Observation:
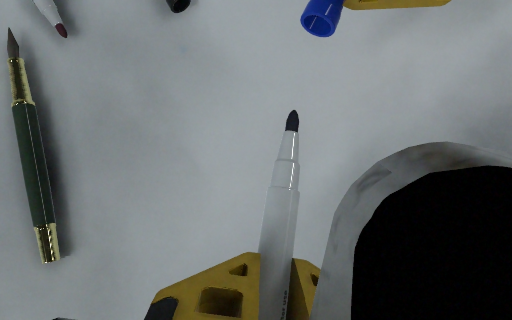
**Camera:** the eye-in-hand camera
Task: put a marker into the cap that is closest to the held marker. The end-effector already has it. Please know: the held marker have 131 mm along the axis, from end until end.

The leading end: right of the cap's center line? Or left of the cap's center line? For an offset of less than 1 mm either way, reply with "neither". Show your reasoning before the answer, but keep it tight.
Leading end at (294, 110), cap at (317, 25)
Gap along the axis ≈ 33.6 mm
Pushed straight in, it lands at (328, 33)
Its miss has a component of 13.5 px right
Scale that way ≈ 2.67 px/mm
Offset = 13.5 / 2.67 = 5.1 mm
=> Right
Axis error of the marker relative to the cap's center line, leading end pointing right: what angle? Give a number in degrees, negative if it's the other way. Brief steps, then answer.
Leading end at (294, 110)
50 mm back along its center line: (275, 252)
If it were straight, that would be at (236, 240)
The difference has a component of 40.4 px right
At about 3.03 px/mm, that's 40.4 / 3.03 = 13.3 mm
Its back end leans asin(13.3 / 50) = 15° that way, so its leading end points left
=> -15
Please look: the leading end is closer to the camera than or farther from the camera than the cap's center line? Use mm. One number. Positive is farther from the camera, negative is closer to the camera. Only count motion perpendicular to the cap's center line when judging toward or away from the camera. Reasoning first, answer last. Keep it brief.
Leading end at (294, 110), cap at (317, 25)
Gap along the axis ≈ 33.6 mm
Pushed straight in, it lands at (328, 33)
Its miss has a component of 2.2 px farther from the camera
Scale that way ≈ 1.59 px/mm
Offset = 2.2 / 1.59 = 1.4 mm
=> 1.4
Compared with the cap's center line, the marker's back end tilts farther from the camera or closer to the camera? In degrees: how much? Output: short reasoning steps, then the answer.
If it were straight, the marker would be seen about 69° from end-on
It's seen about 69° from end-on
Its back end leans 69 - 69 = 0°
=> 0°
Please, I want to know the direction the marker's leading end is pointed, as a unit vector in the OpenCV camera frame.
[0.15, -0.97, 0.21]
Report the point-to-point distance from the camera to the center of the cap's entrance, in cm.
14.4 cm
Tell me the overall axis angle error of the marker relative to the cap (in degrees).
15°
